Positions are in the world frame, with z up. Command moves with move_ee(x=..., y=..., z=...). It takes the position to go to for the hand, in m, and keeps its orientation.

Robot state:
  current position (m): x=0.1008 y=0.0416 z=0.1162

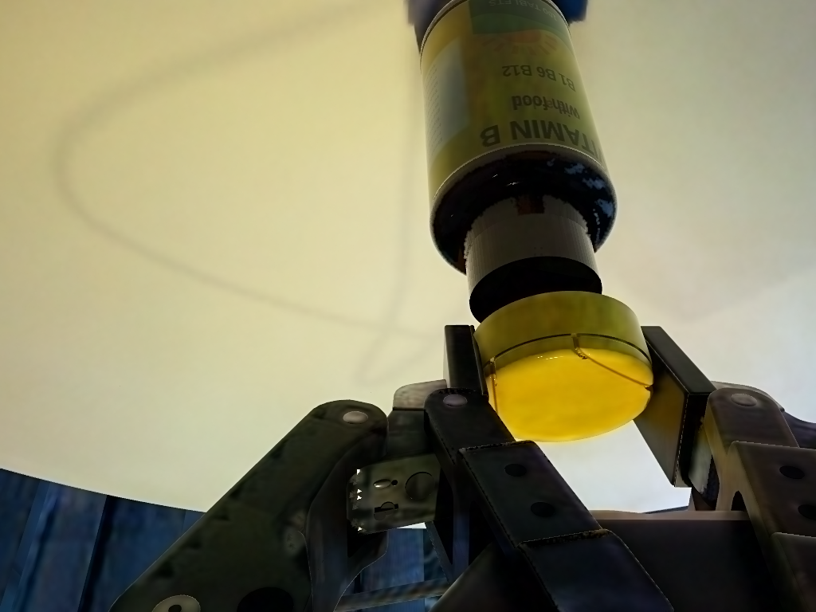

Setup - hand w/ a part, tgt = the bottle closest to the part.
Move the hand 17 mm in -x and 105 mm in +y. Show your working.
Now at x=0.1008 y=0.0416 z=0.1162
Move by x=-0.0170 y=0.1050 z=0.0000
x: 0.1008 - 0.0170 = 0.0838
y: 0.0416 + 0.1050 = 0.1466
z: 0.1162 + 0.0000 = 0.1162
Answer: move_ee(x=0.0838, y=0.1466, z=0.1162)
